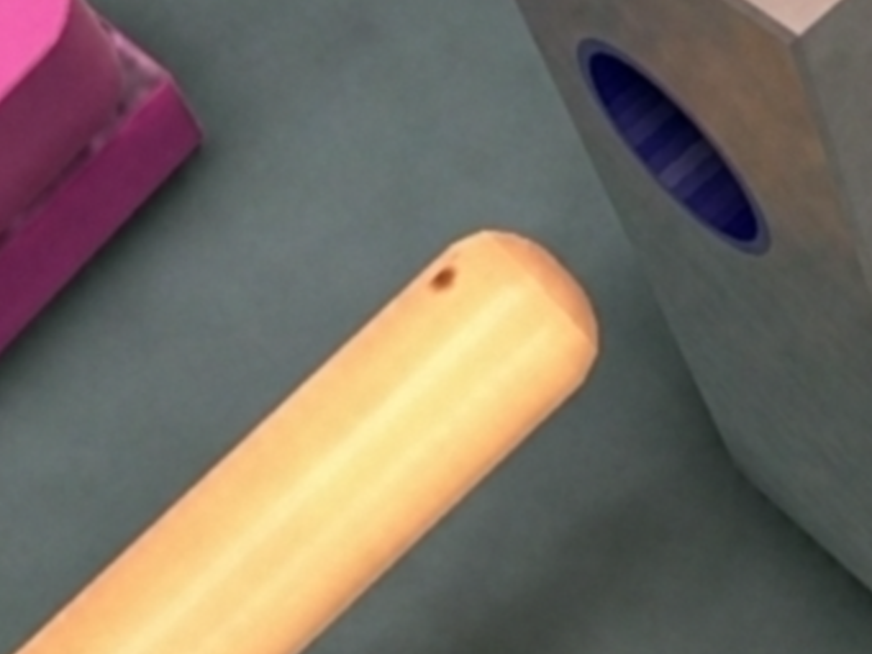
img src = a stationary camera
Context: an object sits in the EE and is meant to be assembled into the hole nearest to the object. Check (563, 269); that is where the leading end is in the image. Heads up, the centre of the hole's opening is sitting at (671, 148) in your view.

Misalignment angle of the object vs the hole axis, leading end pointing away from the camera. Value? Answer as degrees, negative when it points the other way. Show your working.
If it were straight, the object would be seen about 80° from end-on
It's seen about 87° from end-on
Its tail end leans 87 - 80 = 7° away from the camera, so its leading end points towards the camera
Answer: -7
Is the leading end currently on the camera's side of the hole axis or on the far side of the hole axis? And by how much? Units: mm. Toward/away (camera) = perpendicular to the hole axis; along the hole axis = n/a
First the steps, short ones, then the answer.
Leading end at (563, 269), hole at (671, 148)
Gap along the axis ≈ 10.9 mm
Pushed straight in, it lands at (663, 181)
Its miss has a component of 28.2 px away from the camera
Scale that way ≈ 3.16 px/mm
Offset = 28.2 / 3.16 = 8.9 mm
Answer: far side, 8.9 mm
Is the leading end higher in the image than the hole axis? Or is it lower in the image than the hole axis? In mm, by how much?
lower, 1.6 mm
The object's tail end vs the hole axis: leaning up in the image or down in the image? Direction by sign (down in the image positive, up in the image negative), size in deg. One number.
2
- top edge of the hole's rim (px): (590, 55)
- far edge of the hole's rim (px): (649, 168)
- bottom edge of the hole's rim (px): (753, 241)
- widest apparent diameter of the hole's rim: 246 px
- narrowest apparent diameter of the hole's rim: 63 px
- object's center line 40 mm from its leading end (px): (190, 622)
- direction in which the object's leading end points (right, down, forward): [0.73, -0.68, 0.09]
